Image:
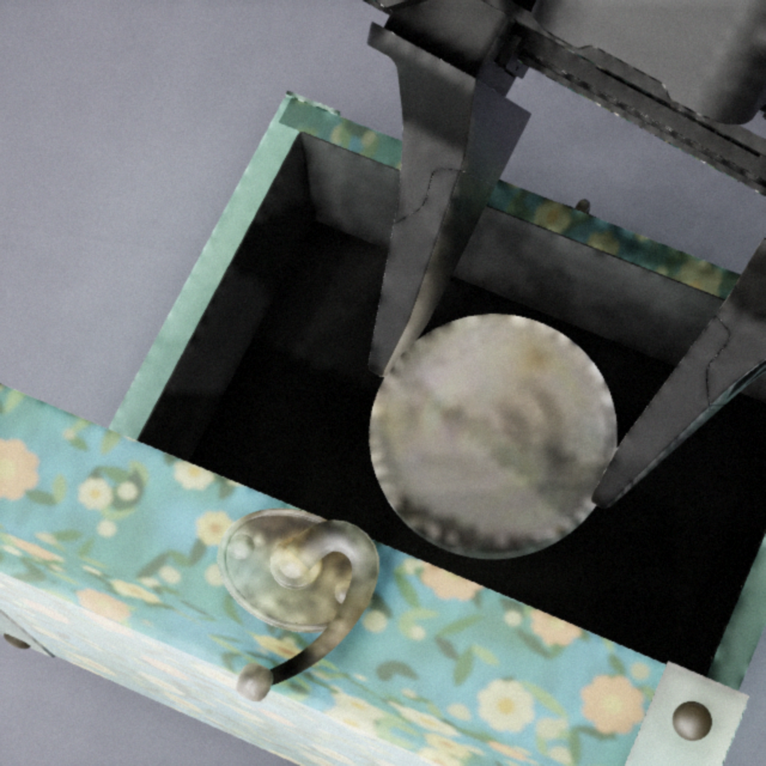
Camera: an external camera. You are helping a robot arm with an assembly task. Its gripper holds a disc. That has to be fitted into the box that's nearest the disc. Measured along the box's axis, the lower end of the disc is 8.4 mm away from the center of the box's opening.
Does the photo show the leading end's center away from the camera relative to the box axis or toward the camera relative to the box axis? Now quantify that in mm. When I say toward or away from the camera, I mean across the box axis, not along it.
8 mm toward
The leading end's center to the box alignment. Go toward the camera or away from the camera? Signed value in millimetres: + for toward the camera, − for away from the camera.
-8
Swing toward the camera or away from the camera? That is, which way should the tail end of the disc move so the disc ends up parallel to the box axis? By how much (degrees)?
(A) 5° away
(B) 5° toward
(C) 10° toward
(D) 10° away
A
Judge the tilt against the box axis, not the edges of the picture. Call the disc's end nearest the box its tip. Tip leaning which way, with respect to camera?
Away from the camera.
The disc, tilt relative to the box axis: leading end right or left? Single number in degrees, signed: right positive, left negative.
4
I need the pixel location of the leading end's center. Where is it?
(494, 440)
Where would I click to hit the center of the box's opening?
(478, 418)
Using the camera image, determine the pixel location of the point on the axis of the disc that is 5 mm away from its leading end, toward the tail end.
(493, 435)
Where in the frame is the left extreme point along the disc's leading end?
(372, 439)
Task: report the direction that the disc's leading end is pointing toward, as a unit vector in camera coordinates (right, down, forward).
[0.10, 0.28, 0.95]
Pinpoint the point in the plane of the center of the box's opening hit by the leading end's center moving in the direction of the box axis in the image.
(493, 452)
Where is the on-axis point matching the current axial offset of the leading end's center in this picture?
(479, 406)
